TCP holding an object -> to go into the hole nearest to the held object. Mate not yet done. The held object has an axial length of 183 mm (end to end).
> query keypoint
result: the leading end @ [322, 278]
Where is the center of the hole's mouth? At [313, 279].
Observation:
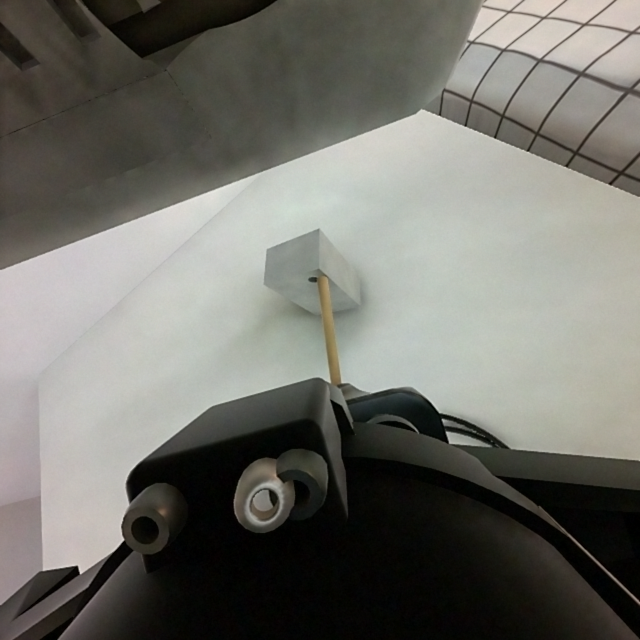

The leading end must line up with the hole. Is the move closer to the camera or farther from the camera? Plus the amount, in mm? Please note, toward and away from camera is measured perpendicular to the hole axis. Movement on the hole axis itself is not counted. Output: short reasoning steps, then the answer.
Leading end at [322, 278], hole at [313, 279]
Gap along the axis ≈ 2.0 mm
Pushed straight in, it lands at [322, 276]
Its miss has a component of 3.7 px closer to the camera
Scale that way ≈ 0.77 px/mm
Offset = 3.7 / 0.77 = 4.8 mm
Answer: farther, 4.8 mm

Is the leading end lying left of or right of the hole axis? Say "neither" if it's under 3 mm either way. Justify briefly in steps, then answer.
Leading end at [322, 278], hole at [313, 279]
Gap along the axis ≈ 2.0 mm
Pushed straight in, it lands at [322, 276]
Its miss has a component of 8.3 px right
Scale that way ≈ 1.56 px/mm
Offset = 8.3 / 1.56 = 5.3 mm
Answer: right

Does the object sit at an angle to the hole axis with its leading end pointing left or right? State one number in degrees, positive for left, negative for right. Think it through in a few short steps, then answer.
Leading end at [322, 278]
50 mm back along its center line: [332, 357]
If it were straight, that would be at [322, 358]
The difference has a component of 10.6 px right
At about 1.79 px/mm, that's 10.6 / 1.79 = 5.9 mm
Its rear end leans asin(5.9 / 50) = 7° that way, so its leading end points left
Answer: 7

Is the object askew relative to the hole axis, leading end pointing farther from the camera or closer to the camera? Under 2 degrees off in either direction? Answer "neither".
neither

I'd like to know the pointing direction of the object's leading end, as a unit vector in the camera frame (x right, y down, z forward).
[-0.12, -0.93, 0.34]
